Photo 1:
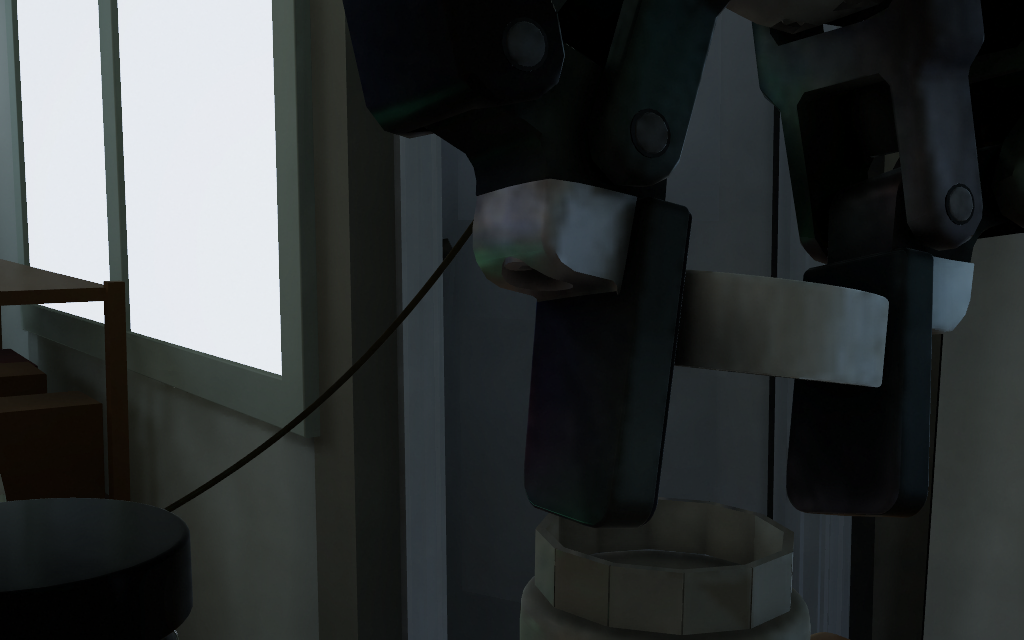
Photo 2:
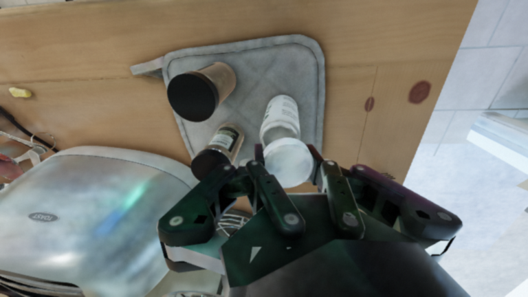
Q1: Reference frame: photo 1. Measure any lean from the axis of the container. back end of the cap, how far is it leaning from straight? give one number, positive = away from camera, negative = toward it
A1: +9°
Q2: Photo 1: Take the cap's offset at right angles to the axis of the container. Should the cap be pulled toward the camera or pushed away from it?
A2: pulled
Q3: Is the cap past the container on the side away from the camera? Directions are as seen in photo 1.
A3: Yes
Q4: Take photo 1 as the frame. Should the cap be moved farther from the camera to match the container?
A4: No
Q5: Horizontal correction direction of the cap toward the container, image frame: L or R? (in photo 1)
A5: L
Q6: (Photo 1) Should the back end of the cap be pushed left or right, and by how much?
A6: Left, 4°
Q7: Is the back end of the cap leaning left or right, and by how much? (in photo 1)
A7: Right, 4°
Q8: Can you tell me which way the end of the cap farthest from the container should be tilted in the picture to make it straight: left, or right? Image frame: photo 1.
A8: Left
